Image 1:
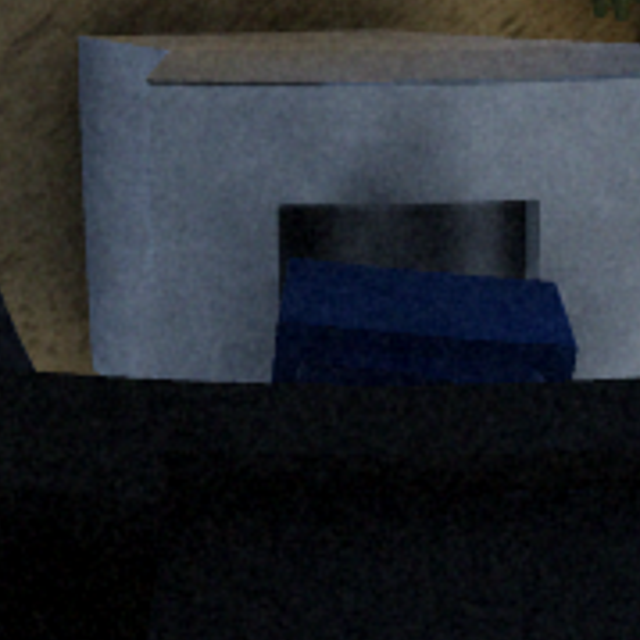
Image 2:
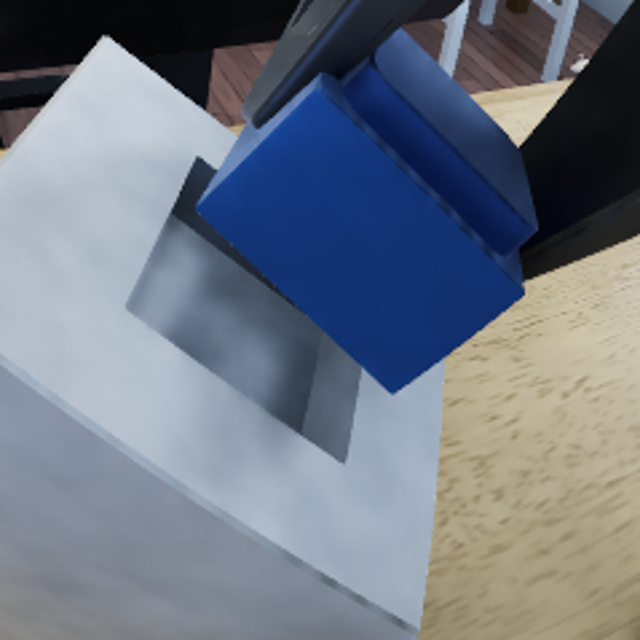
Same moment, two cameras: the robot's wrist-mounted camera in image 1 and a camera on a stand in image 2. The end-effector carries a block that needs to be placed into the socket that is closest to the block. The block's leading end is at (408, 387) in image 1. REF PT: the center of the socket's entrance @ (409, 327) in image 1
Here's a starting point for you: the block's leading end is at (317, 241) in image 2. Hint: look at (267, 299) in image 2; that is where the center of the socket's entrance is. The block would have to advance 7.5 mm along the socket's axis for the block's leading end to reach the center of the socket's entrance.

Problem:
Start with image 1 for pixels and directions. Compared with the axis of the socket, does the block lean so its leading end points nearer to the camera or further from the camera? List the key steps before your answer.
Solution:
If it were straight, the block would be seen about 21° from end-on
It's seen about 26° from end-on
Its rear end leans 26 - 21 = 5° further from the camera, so its leading end points nearer to the camera
Answer: nearer
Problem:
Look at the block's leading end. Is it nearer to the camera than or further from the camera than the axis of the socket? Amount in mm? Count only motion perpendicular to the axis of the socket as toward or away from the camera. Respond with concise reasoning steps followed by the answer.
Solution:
Image 1: leading end at (408, 387), socket at (409, 327)
Image 2: leading end at (317, 241), socket at (267, 299)
Let g be the gap along the axis, d the offset away from image 1's camera, and s the offset to the right in image 1
s ≈ -1.8 mm
In image 1 it looks 7.4 mm out along the axis: 0.32 g + 0.95 d + 0.01 s = 7.4
In image 2 it looks 9.3 mm out along the axis: 0.82 g + 0.48 d - 0.32 s = 9.3
Solving: g = 7.6 mm, d = 5.3 mm
Answer: further, 5.3 mm
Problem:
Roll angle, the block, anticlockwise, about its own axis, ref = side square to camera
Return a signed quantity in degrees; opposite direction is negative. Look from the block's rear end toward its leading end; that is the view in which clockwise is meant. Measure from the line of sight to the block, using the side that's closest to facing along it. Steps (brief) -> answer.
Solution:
Across its leading end, its midline runs from (276, 373) to (538, 397)
Square to the camera, that would run from (276, 391) to (540, 379)
So it's rolled about 9° clockwise
Answer: -9
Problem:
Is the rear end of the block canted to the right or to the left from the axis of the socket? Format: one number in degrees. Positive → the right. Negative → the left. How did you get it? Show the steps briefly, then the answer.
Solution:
Leading end at (408, 387)
10 mm back along its center line: (409, 424)
If it were straight, that would be at (414, 417)
The difference has a component of 6.5 px to the left
At about 8.78 px/mm, that's 6.5 / 8.78 = 0.7 mm
Its rear end leans asin(0.7 / 10) = 4° that way, so its leading end points to the right
Answer: -4
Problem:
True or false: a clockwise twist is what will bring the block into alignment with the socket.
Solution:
False
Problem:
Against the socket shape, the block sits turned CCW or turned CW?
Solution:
CW
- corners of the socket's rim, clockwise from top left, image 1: (275, 205), (539, 199), (536, 437), (280, 445)
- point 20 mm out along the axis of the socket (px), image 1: (422, 380)
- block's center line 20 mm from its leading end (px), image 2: (433, 134)
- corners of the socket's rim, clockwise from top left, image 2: (197, 154), (372, 289), (345, 466), (123, 307)
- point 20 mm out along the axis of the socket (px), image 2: (378, 201)
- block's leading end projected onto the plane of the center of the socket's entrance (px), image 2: (279, 275)
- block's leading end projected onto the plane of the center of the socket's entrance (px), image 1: (403, 367)
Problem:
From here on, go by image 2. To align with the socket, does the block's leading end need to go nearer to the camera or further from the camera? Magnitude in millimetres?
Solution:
nearer, 5.4 mm
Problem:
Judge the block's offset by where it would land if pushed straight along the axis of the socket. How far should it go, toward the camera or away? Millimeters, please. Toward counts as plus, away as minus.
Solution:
+5.4 mm
